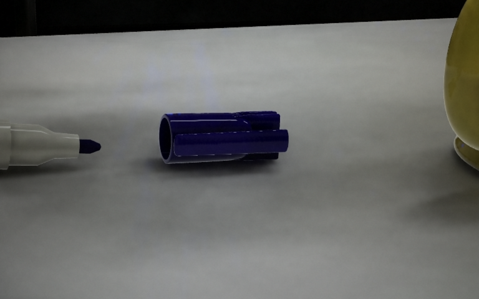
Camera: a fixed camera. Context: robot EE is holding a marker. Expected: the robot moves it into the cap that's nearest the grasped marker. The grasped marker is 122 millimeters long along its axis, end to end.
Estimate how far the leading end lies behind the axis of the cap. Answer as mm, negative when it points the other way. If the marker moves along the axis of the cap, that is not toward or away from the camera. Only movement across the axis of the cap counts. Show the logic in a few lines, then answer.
Leading end at (101, 146), cap at (165, 138)
Gap along the axis ≈ 20.2 mm
Pushed straight in, it lands at (164, 144)
Its miss has a component of 0.8 px away from the viewer
Scale that way ≈ 0.89 px/mm
Offset = 0.8 / 0.89 = 0.9 mm
Answer: 0.9
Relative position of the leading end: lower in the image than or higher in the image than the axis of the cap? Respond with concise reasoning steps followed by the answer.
Leading end at (101, 146), cap at (165, 138)
Gap along the axis ≈ 20.2 mm
Pushed straight in, it lands at (164, 144)
Its miss has a component of 6.0 px toward the bottom of the picture
Scale that way ≈ 3.18 px/mm
Offset = 6.0 / 3.18 = 1.9 mm
Answer: Lower
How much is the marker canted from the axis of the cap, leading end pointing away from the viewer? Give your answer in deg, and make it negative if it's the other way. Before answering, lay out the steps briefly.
If it were straight, the marker would be seen about 77° from end-on
It's seen about 77° from end-on
Its tail end leans 77 - 77 = 0°
Answer: 0
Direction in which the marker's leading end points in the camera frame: [0.93, 0.03, 0.35]
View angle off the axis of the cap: 74°
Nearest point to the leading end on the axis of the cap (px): (101, 140)
